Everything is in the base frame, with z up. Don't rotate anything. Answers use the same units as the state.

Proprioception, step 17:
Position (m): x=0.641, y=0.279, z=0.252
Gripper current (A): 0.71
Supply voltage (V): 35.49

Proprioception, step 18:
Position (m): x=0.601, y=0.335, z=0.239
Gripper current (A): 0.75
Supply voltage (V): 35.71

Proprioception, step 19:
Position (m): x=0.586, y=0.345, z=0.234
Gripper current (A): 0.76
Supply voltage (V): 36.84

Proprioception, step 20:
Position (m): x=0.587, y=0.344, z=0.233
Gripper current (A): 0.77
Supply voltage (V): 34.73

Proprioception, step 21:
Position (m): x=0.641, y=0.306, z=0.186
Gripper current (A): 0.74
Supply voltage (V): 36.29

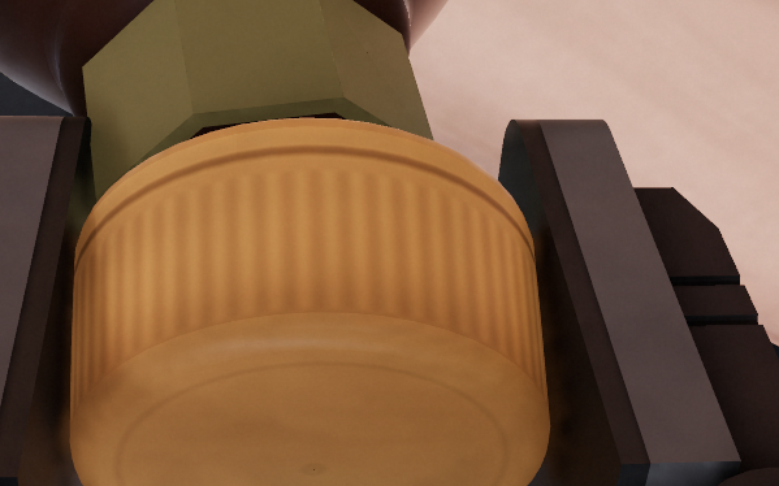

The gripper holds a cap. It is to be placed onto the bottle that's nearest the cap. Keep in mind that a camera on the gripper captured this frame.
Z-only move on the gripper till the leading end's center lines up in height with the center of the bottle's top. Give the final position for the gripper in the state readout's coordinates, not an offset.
x=0.641, y=0.306, z=0.180
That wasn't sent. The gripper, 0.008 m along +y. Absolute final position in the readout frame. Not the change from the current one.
x=0.641, y=0.314, z=0.186
